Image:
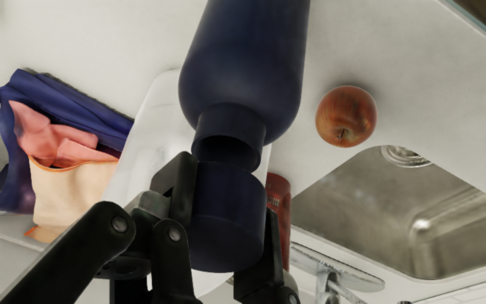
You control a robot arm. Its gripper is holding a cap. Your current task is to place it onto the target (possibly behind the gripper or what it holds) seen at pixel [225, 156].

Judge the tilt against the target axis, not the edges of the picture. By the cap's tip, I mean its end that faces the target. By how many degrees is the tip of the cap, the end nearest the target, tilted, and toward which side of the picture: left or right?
2° to the left

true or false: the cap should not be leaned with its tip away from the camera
true

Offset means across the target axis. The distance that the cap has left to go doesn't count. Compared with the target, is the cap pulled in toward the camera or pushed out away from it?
Pulled in

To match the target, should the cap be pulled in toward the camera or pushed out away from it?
Pushed out

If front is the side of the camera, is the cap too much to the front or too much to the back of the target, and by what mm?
Too much to the front, 18 mm.
